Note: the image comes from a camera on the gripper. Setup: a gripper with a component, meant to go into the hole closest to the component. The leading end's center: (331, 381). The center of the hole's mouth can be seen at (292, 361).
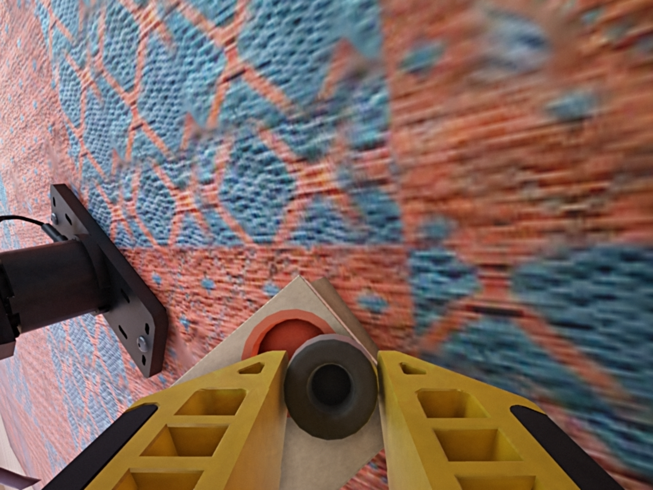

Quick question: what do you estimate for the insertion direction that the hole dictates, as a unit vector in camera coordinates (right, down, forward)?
[0.07, 0.20, 0.98]
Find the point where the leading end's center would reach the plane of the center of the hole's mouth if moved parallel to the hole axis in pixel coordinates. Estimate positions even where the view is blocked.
(333, 374)
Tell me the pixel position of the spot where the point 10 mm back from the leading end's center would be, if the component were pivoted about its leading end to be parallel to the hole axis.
(329, 387)
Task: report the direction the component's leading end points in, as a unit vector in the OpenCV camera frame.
[0.03, 0.22, 0.97]
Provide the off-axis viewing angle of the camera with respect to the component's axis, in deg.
8 deg
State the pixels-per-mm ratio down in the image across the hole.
3.3
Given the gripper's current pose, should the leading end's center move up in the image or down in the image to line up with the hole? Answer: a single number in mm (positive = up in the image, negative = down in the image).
4
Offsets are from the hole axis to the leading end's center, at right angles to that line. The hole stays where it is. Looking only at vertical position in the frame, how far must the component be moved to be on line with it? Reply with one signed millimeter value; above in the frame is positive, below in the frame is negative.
+4 mm
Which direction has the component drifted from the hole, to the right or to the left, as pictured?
It has drifted to the right.
